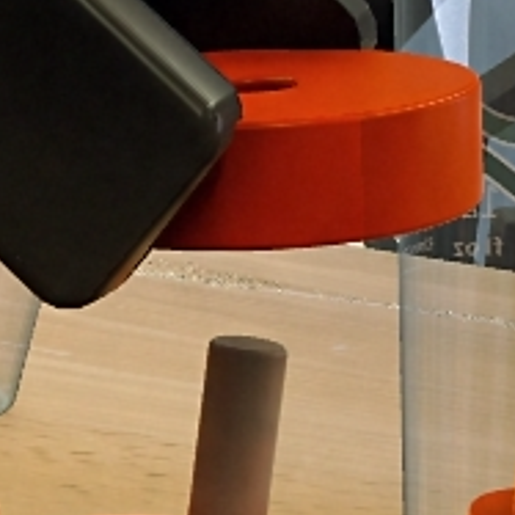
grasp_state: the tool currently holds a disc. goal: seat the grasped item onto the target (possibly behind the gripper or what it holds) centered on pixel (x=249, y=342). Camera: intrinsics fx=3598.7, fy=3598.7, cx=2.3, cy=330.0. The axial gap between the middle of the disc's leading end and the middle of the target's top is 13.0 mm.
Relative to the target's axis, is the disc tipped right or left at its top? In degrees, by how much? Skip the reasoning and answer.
Left, 9 degrees
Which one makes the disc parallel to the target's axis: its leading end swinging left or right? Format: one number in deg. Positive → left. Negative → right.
9
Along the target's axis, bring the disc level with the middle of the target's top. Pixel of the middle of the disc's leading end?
(239, 359)
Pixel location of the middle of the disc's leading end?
(258, 205)
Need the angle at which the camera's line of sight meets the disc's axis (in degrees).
79 degrees
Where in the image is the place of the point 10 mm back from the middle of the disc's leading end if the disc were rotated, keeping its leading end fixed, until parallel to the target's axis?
(272, 85)
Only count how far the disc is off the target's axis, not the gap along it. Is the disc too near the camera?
Yes
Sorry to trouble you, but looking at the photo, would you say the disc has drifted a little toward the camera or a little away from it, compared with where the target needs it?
toward
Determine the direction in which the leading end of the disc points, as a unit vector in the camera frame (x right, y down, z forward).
[0.05, 0.97, 0.23]
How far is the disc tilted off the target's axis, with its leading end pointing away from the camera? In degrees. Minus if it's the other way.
2
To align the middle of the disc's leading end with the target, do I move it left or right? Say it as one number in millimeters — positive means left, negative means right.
-0.7
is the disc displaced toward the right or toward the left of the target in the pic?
toward the left
